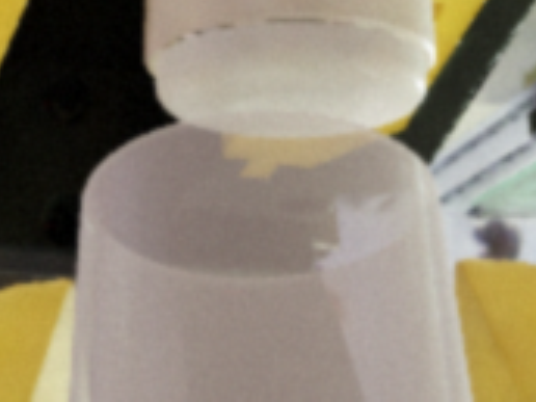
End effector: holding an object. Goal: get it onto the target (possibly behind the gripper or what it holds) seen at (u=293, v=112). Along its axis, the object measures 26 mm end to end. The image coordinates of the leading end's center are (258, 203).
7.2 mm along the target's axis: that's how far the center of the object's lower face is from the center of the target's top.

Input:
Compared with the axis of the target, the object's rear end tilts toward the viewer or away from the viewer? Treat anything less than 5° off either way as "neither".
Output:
Toward
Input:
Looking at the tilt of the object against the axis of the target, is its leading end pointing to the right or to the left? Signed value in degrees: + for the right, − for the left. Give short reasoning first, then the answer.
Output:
Leading end at (258, 203)
10 mm back along its center line: (265, 343)
If it were straight, that would be at (264, 353)
The difference has a component of 1.7 px to the right
At about 14.92 px/mm, that's 1.7 / 14.92 = 0.1 mm
Its rear end leans asin(0.1 / 10) = 1° that way, so its leading end points to the left
=> -1
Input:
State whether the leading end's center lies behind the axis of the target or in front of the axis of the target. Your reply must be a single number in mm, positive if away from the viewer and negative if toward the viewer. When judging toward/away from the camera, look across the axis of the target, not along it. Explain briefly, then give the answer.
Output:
Leading end at (258, 203), target at (293, 112)
Gap along the axis ≈ 7.2 mm
Pushed straight on, it lands at (254, 104)
Its miss has a component of 9.8 px toward the viewer
Scale that way ≈ 3.77 px/mm
Offset = 9.8 / 3.77 = 2.6 mm
=> -2.6
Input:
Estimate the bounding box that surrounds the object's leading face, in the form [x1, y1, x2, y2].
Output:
[81, 108, 436, 281]
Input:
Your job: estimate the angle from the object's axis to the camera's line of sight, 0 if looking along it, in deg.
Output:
62°
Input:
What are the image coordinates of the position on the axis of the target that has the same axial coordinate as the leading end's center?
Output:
(298, 210)
